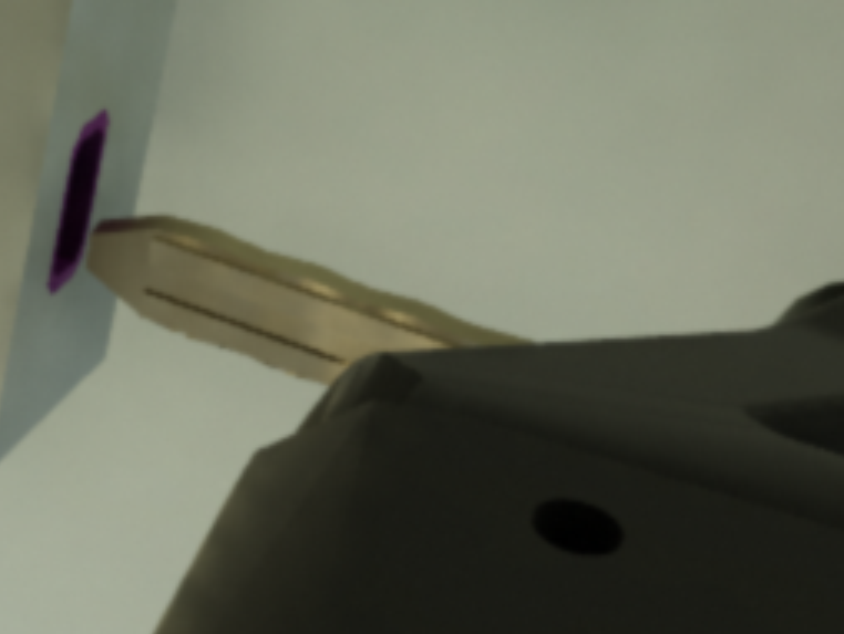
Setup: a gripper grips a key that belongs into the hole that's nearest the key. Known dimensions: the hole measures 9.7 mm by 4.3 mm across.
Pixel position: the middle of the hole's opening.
(78, 202)
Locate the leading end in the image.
(92, 244)
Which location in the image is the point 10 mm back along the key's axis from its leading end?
(240, 298)
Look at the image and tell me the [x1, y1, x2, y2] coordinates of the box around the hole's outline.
[54, 128, 102, 275]
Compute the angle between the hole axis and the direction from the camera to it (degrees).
72
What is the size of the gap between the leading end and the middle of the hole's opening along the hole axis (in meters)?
0.0012
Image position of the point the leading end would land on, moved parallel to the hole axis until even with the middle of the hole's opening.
(75, 237)
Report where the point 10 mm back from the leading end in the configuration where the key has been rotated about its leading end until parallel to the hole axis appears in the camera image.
(237, 298)
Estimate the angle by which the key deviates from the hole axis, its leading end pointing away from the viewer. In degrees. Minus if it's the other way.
-4
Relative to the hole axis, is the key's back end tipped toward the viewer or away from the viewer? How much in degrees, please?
4° away
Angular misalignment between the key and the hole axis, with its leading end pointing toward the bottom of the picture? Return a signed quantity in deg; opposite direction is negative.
1
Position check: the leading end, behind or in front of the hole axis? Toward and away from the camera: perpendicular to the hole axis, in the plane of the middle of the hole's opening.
Behind
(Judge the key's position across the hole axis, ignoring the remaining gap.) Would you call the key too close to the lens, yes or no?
No
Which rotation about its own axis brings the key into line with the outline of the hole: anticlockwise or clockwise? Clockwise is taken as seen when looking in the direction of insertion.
Clockwise
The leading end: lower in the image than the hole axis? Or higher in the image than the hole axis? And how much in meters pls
0.0021 m lower
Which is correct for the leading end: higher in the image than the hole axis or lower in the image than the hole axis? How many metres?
0.0021 m lower
